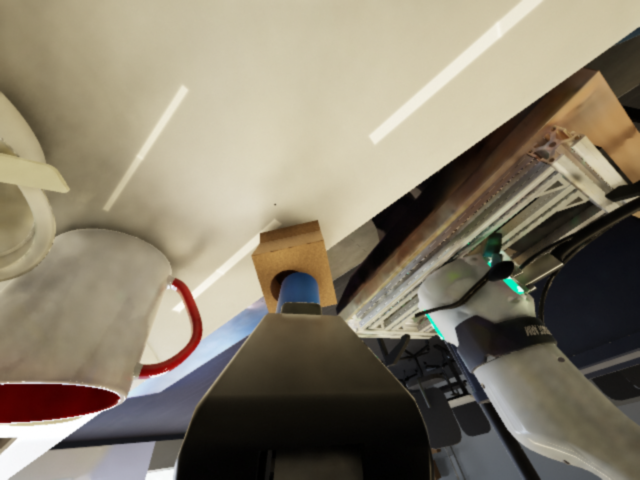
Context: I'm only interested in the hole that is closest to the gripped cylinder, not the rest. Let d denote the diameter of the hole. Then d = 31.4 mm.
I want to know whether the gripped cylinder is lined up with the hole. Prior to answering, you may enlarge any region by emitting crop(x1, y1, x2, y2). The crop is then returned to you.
crop(250, 230, 370, 350)
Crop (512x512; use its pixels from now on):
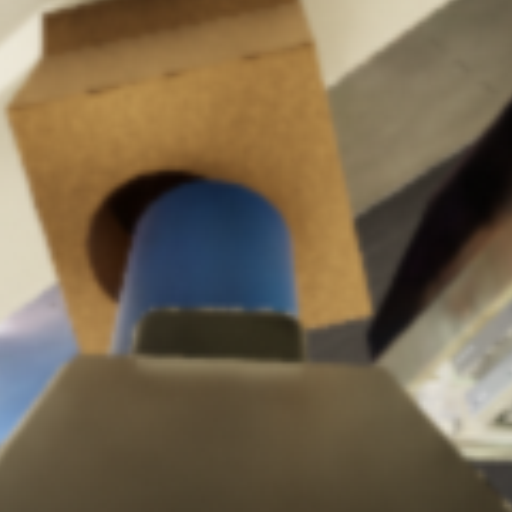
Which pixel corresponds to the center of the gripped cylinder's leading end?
[213, 251]
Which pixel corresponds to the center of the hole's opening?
[171, 248]
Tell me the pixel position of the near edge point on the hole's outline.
[177, 169]
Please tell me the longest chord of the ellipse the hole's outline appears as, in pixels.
168 px
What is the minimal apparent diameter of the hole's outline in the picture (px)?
151 px
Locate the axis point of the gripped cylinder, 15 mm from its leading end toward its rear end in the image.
[210, 296]
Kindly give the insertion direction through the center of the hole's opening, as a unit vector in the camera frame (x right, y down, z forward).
[-0.07, -0.26, 0.96]
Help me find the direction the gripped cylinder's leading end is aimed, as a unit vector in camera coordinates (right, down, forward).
[-0.05, -0.32, 0.95]
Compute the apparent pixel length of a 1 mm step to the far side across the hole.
4.9
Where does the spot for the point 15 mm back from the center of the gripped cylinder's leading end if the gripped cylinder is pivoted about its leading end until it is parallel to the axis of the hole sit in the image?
[211, 292]
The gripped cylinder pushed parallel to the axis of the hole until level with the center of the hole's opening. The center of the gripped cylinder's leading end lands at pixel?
[213, 248]
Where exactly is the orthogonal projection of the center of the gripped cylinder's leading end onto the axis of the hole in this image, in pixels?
[170, 250]
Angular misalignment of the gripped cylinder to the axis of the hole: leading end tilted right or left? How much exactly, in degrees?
Right, 0.7 degrees
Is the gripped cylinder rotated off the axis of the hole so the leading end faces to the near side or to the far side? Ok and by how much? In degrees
Near side, 3.7 degrees
